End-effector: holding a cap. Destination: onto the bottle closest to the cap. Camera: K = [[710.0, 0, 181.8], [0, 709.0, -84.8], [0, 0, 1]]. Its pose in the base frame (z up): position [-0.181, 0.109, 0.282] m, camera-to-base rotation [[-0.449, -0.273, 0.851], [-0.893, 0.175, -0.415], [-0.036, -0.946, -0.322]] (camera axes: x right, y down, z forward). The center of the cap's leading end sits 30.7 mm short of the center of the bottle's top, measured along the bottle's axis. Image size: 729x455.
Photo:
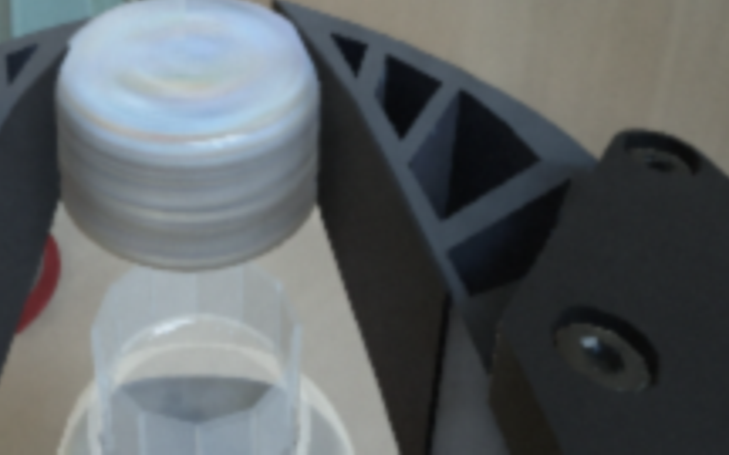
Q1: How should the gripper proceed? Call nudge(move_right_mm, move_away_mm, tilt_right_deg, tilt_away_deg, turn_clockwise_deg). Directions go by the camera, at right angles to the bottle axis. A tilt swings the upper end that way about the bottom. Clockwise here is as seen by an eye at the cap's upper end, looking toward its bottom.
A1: nudge(0.0, -2.7, -1, 4, 0)

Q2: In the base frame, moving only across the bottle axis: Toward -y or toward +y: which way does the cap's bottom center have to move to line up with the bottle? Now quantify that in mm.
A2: +y, 1 mm

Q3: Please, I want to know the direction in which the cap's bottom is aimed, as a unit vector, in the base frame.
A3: [0.07, -0.02, -1.00]

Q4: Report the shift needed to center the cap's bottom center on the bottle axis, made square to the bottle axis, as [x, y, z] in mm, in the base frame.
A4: [-2.4, 1.2, 0.0]

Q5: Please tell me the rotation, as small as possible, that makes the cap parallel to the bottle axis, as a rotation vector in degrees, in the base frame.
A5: [1, 4, 0]

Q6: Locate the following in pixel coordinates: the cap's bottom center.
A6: (189, 164)

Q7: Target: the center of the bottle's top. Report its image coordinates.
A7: (195, 327)

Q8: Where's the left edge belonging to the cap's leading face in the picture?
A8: (58, 168)

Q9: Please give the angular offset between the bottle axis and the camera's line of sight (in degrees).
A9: 41 deg

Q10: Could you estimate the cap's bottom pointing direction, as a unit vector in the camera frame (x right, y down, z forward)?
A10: [0.02, 0.92, 0.39]

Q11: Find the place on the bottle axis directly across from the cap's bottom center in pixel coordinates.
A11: (189, 176)

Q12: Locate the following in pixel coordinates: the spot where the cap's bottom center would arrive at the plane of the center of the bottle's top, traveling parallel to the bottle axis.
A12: (195, 313)

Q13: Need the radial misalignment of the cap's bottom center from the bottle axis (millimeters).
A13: 3 mm
